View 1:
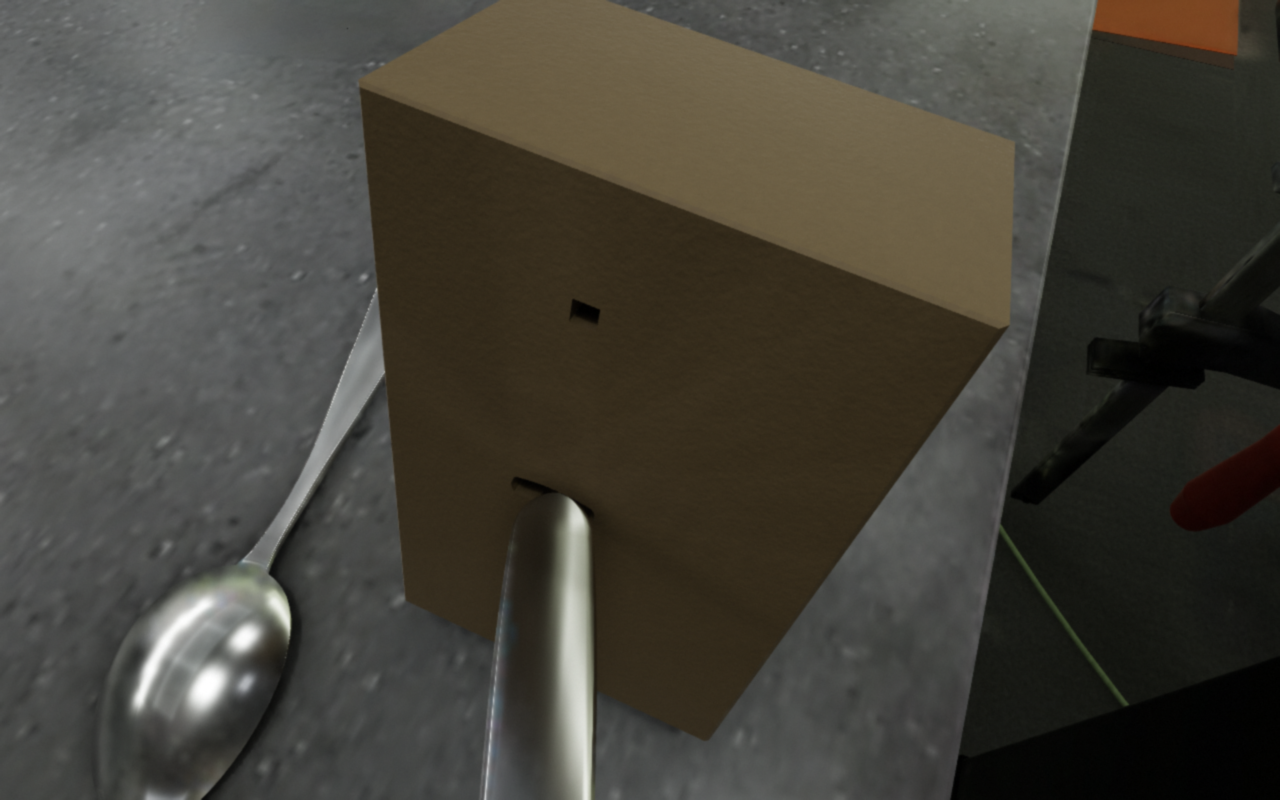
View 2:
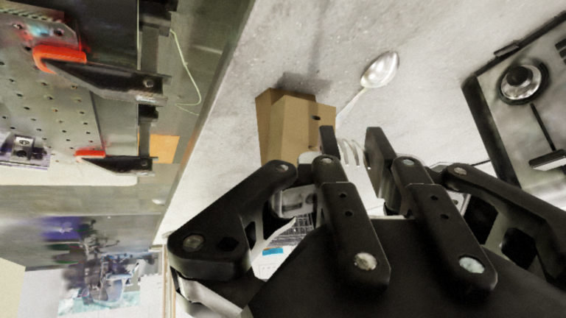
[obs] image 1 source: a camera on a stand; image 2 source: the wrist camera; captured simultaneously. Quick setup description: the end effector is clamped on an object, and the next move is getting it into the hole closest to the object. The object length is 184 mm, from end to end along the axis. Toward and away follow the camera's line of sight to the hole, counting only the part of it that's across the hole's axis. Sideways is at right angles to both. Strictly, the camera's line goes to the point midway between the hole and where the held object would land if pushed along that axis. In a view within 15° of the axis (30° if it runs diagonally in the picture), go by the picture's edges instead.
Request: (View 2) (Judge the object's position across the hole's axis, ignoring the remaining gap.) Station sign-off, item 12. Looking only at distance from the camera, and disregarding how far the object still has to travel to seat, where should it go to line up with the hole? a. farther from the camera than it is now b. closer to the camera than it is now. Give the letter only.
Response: a

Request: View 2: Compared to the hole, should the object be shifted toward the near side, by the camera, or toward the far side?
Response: Toward the far side, 1.6 mm.

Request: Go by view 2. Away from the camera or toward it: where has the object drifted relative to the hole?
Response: Toward it

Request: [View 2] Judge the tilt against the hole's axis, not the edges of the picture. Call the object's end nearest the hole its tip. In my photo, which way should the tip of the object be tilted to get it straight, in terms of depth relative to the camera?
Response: Toward the camera

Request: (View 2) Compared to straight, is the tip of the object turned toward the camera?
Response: No

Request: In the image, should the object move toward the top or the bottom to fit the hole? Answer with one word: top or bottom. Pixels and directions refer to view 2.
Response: top
